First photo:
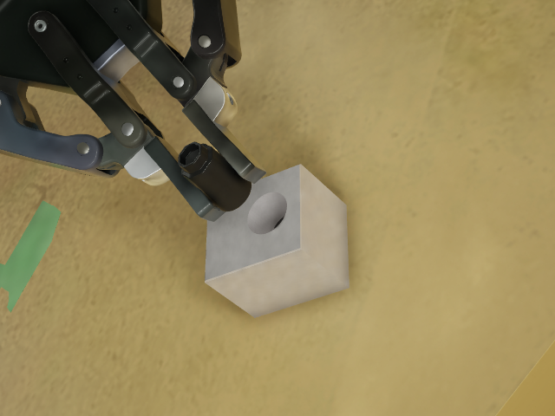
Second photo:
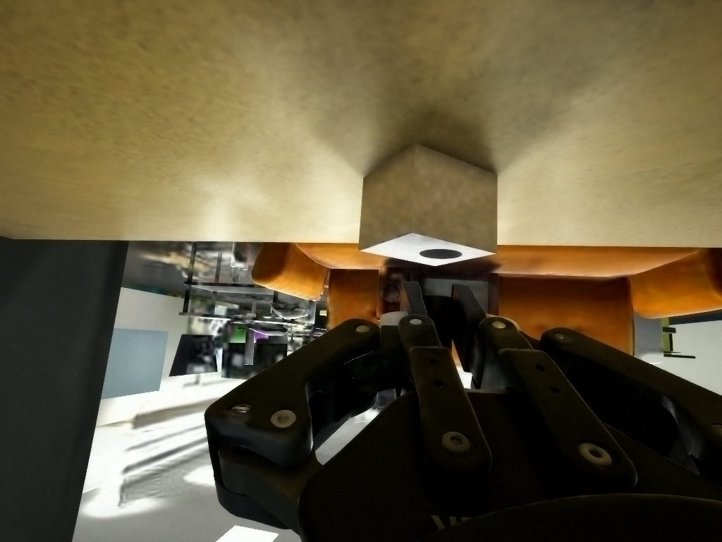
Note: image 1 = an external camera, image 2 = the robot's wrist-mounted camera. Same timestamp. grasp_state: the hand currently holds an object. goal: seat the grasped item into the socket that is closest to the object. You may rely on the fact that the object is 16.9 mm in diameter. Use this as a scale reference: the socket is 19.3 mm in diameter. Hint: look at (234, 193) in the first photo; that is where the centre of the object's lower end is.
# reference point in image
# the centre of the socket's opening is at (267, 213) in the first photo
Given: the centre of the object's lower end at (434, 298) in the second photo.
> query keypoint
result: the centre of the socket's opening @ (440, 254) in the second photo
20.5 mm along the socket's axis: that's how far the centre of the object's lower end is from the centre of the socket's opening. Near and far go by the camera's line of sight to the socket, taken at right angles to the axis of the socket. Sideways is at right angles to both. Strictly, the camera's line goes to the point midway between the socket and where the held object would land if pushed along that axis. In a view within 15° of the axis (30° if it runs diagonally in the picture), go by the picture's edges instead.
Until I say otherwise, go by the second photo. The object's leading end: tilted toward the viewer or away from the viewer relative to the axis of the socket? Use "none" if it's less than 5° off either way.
none

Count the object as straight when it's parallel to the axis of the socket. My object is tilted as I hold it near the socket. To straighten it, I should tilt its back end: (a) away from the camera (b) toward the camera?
a

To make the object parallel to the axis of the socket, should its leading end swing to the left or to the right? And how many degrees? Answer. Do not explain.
right, 1°
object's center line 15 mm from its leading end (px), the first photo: (211, 173)
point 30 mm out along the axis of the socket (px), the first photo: (223, 177)
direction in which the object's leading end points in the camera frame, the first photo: [0.56, 0.50, 0.66]
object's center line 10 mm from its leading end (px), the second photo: (434, 320)
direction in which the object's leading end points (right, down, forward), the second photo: [0.05, -0.97, 0.23]
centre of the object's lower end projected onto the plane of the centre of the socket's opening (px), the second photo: (435, 254)
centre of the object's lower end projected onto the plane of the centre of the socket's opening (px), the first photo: (263, 217)
